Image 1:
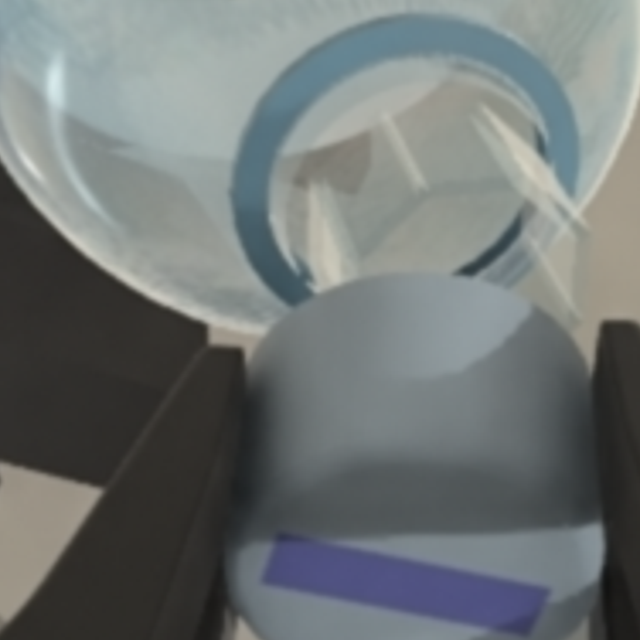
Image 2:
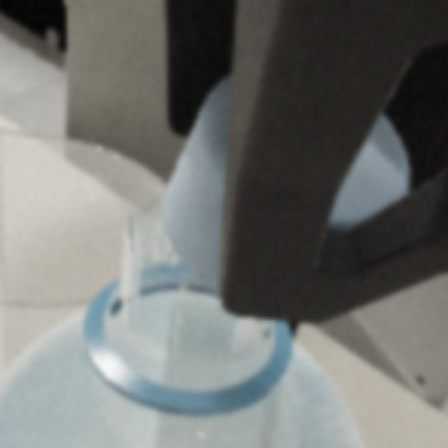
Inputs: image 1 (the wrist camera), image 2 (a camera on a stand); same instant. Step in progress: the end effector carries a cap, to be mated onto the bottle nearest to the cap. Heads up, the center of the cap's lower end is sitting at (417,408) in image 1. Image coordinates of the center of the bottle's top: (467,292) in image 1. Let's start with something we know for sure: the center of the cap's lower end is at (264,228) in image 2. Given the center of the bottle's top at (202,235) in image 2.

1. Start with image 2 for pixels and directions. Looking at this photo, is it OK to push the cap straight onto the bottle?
No. Tilt the cap's back end 11.4° left and 12.2° away from the camera, pivoting on its leading end. Move the cap 8.3 mm left and 3.1 mm away from the camera. Then push it straight on.
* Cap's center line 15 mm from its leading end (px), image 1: (415,555)
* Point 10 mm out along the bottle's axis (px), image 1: (503,361)
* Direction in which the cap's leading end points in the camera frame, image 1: [-0.03, -0.55, 0.84]
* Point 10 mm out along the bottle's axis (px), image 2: (211,176)
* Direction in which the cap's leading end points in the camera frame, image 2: [-0.27, 0.48, 0.83]
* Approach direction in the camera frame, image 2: [-0.11, 0.69, 0.71]
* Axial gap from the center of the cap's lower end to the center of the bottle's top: 5.2 mm
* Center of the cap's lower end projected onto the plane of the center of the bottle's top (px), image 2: (258,258)
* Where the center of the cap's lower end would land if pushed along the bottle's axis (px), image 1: (402,371)
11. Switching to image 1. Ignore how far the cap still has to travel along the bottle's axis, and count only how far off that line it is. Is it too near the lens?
No
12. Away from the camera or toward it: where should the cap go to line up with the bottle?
Toward it
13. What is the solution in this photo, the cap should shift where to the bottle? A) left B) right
B
